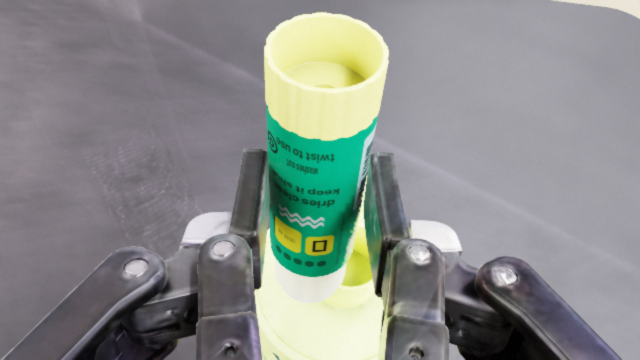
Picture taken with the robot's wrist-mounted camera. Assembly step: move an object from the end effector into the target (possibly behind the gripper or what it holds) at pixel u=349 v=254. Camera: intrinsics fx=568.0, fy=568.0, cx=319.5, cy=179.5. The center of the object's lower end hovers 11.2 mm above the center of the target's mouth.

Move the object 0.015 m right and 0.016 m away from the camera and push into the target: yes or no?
No. Swing the object's top 10° towards the camera, pivoting on its bottom. Then make that move, and guide it straight in.
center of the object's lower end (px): (309, 274)
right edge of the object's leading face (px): (340, 280)
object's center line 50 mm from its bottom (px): (315, 197)
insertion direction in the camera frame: [-0.05, 0.47, 0.88]
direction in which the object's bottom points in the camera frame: [-0.05, 0.62, 0.78]
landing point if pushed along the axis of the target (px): (308, 283)
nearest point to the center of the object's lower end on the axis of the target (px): (352, 244)
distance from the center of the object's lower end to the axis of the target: 0.021 m
